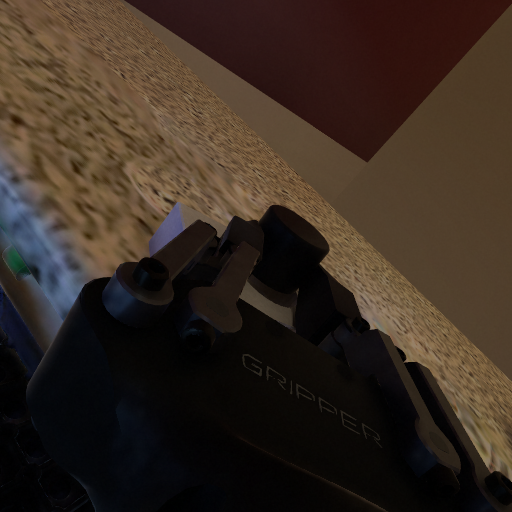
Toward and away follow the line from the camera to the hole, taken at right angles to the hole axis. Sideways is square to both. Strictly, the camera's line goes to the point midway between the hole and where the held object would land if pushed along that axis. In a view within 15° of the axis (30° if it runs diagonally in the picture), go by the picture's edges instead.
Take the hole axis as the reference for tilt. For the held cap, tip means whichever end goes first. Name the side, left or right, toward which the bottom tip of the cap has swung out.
right
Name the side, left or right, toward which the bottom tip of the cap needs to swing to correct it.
left
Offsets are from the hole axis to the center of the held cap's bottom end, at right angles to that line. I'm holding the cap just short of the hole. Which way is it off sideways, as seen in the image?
Left.
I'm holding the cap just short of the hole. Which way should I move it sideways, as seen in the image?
Right.
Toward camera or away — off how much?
2 mm away from the camera.
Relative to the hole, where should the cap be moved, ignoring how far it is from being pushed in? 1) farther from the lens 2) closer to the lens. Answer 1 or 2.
2
